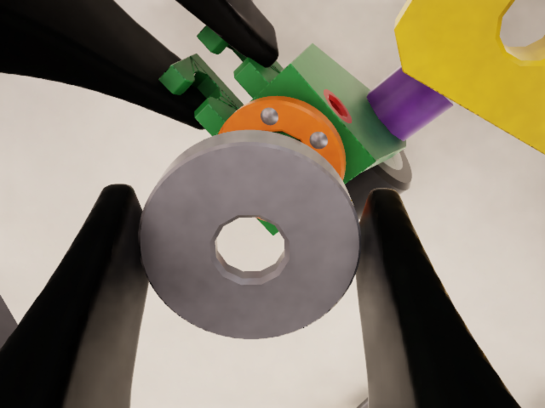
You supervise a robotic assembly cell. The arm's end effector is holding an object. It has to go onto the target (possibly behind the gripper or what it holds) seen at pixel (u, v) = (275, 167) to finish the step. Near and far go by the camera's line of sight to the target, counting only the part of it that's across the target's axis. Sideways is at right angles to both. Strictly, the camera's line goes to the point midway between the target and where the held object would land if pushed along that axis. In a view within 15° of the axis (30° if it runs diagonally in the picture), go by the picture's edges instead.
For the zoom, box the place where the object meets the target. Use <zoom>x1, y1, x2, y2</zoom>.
<zoom>90, 0, 410, 320</zoom>
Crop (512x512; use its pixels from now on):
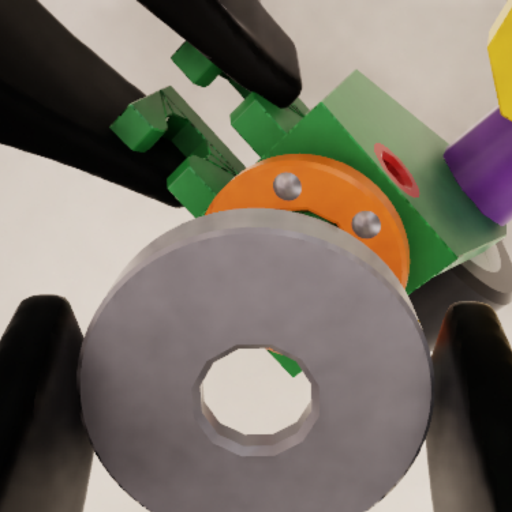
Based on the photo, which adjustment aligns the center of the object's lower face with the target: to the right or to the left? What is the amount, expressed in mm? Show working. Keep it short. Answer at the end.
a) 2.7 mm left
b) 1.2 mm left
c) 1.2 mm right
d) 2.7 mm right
Leading end at [258, 366], target at [297, 268]
Gap along the axis ≈ 35.6 mm
Pushed straight on, it lands at [312, 271]
Its miss has a component of 14.6 px to the right
Scale that way ≈ 5.43 px/mm
Offset = 14.6 / 5.43 = 2.7 mm
Final answer: a
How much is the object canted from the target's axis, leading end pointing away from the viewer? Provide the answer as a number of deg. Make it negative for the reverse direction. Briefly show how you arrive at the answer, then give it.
Leading end at [258, 366]
10 mm back along its center line: [256, 400]
If it were straight, that would be at [237, 404]
The difference has a component of 11.0 px toward the viewer
At about 6.06 px/mm, that's 11.0 / 6.06 = 1.8 mm
Its back end leans asin(1.8 / 10) = 10° that way, so its leading end points away from the viewer
Final answer: 10
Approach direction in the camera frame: [0.24, -0.45, 0.86]
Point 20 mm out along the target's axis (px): [268, 315]
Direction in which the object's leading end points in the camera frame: [0.00, -0.39, 0.92]
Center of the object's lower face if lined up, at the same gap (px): [239, 362]
